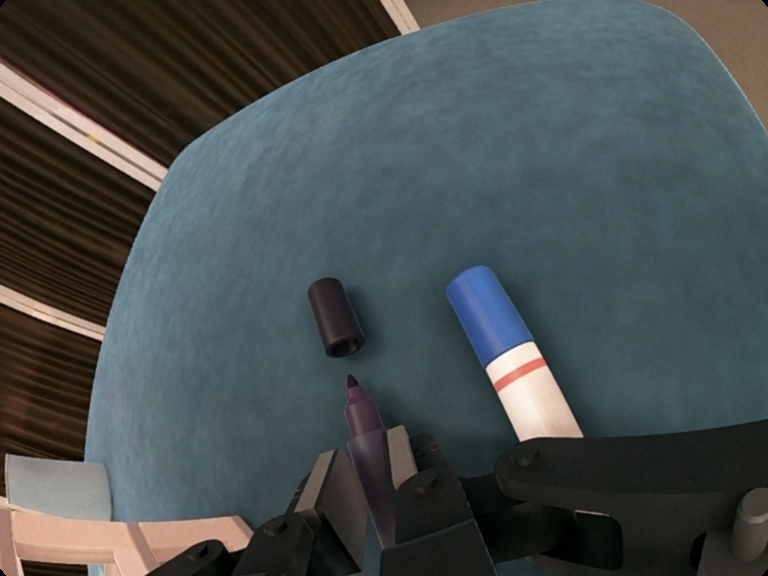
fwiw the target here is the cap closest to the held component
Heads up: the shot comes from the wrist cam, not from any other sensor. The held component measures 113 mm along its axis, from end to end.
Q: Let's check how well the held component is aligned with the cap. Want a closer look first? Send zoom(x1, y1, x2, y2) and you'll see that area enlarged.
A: zoom(280, 300, 430, 450)
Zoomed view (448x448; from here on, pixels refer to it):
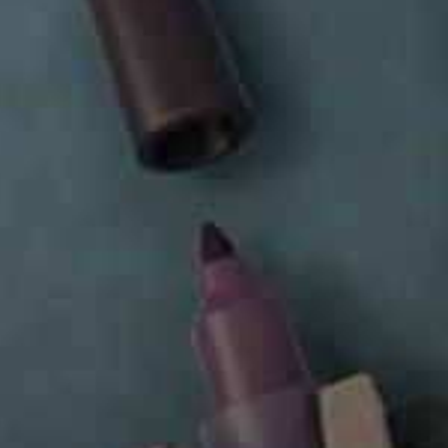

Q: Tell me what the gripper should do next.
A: Tilt the held component's tail end 3.2 deg to the right and 2.2 deg away from the viewer, pivoting on its leading end. Move the held component 3 mm to the right and 3 mm away from the viewer. Then guide it straight in.

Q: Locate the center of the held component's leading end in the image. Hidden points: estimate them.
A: [207, 223]

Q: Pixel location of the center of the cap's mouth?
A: [196, 141]

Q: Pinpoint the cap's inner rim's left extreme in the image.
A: [153, 157]

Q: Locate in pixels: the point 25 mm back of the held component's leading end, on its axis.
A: [265, 404]

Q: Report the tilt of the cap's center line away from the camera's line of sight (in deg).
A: 63.6 deg

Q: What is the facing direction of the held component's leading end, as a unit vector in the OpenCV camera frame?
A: [-0.32, -0.74, 0.59]

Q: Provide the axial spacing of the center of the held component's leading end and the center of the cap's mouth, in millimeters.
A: 13 mm

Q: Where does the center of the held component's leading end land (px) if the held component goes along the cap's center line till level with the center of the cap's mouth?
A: [175, 137]
